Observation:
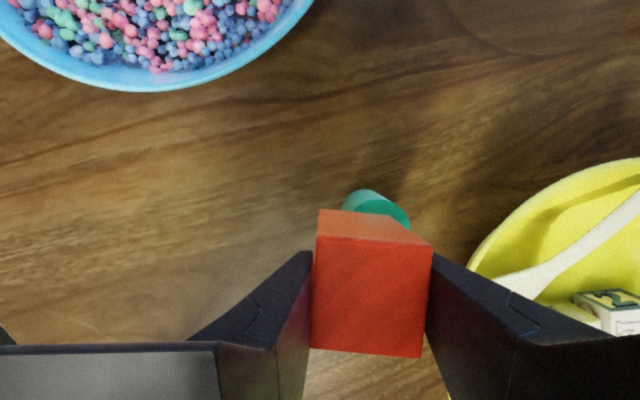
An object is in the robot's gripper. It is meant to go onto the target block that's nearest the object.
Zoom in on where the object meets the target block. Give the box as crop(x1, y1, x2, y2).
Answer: crop(200, 120, 420, 340)
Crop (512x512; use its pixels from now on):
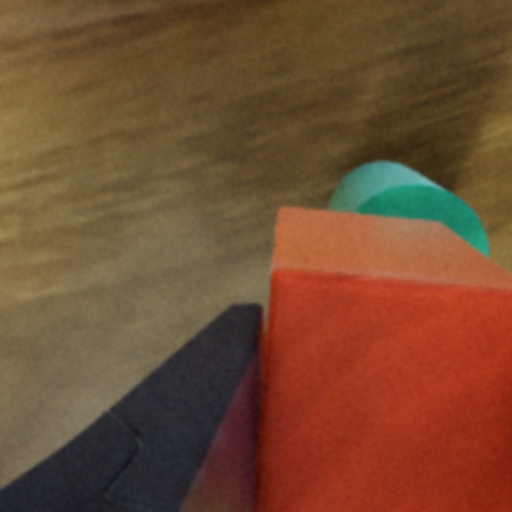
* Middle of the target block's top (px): (414, 258)
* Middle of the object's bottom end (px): (353, 295)
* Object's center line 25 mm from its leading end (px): (367, 330)
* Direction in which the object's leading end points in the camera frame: [0.01, -0.08, 1.00]

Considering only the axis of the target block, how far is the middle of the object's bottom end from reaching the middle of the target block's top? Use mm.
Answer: Unclear when looking along the axis: probably 5 to 22 mm. A side view would settle it.
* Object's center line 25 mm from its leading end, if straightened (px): (367, 331)
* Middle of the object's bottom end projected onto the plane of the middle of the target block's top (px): (348, 281)
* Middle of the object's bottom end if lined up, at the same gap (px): (425, 270)

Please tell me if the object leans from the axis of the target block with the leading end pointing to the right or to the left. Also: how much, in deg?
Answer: 0°

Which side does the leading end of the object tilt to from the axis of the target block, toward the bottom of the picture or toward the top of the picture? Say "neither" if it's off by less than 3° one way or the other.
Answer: neither

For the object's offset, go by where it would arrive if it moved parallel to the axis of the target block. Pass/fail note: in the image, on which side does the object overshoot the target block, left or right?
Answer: Left

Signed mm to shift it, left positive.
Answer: -12.5 mm

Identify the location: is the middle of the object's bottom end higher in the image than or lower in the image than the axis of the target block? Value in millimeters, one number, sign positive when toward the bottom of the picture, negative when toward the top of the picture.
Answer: +4.5

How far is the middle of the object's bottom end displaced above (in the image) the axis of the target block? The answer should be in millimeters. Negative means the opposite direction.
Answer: -4.5

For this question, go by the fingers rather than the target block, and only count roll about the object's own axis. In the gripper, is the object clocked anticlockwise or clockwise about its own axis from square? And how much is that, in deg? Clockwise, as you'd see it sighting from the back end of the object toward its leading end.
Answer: 6° clockwise
